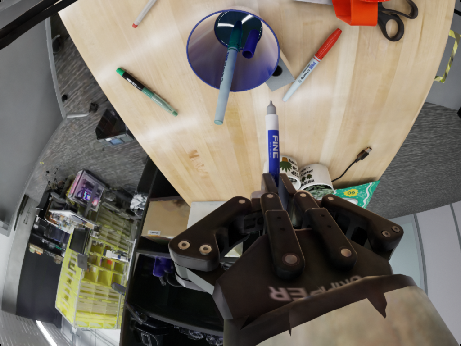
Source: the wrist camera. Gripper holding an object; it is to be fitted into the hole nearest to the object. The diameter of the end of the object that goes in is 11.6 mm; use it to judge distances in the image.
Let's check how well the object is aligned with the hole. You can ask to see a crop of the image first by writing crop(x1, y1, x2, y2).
crop(200, 40, 330, 170)
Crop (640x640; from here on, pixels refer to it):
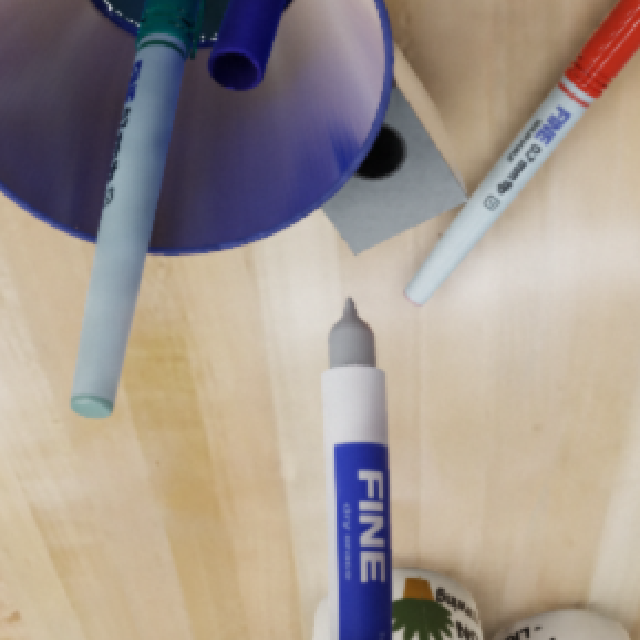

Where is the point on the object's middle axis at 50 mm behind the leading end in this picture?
(359, 568)

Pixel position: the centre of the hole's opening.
(372, 151)

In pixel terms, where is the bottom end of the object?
(349, 297)

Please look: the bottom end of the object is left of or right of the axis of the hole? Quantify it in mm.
Left, 9.4 mm

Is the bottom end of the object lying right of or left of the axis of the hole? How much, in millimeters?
Left, 9.4 mm

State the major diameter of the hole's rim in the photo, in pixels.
61 px

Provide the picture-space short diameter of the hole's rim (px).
52 px

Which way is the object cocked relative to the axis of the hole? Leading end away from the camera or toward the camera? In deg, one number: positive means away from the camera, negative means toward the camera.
-33

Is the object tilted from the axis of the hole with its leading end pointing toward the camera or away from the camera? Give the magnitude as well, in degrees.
Toward, 33°

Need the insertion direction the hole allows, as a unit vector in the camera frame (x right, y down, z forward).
[0.09, -0.83, 0.55]

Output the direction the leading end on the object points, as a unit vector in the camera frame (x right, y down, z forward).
[0.00, -1.00, 0.00]

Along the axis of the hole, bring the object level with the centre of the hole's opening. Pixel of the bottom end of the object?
(331, 153)

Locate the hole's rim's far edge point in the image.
(376, 177)

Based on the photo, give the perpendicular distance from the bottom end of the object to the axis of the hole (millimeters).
9.5 mm
